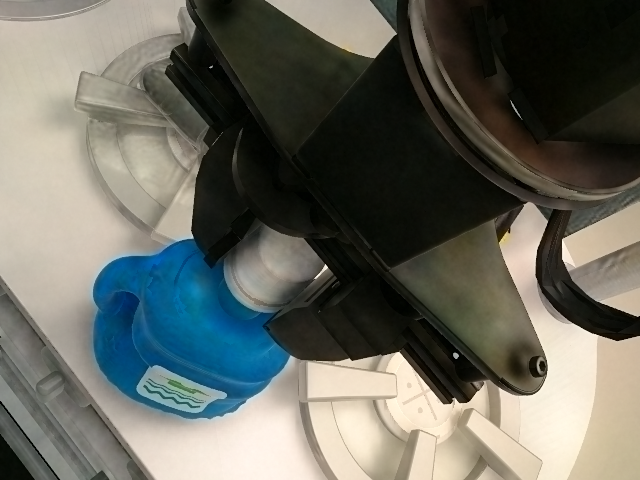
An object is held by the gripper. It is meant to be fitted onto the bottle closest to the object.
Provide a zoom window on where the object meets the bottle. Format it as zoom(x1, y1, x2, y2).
zoom(200, 200, 320, 320)
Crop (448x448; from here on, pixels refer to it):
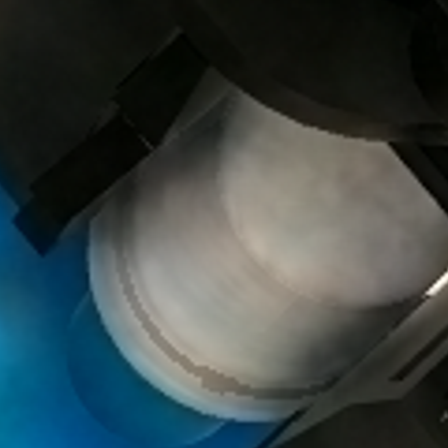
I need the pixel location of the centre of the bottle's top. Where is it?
[204, 311]
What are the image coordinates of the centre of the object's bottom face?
[244, 263]
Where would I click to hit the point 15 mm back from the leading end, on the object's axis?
[308, 208]
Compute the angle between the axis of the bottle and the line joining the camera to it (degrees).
25
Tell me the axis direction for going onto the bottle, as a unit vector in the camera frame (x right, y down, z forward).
[-0.41, 0.35, 0.84]
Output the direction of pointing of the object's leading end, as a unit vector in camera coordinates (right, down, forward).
[-0.39, 0.31, 0.87]
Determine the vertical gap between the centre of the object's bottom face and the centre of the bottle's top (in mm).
1.7
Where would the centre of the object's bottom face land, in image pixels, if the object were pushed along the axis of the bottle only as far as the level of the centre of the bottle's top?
[237, 270]
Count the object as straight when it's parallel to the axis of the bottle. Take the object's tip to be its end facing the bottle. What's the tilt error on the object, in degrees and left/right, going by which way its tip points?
2° right
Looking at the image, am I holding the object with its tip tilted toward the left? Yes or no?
No
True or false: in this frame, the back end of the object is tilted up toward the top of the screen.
False
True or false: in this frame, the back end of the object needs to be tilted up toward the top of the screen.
True
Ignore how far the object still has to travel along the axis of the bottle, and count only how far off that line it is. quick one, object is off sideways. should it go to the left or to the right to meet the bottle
to the left
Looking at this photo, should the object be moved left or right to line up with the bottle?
It should be moved left.
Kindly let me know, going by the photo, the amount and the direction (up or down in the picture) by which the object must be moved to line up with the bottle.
Down, 3.7 mm
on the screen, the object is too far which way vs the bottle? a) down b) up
b
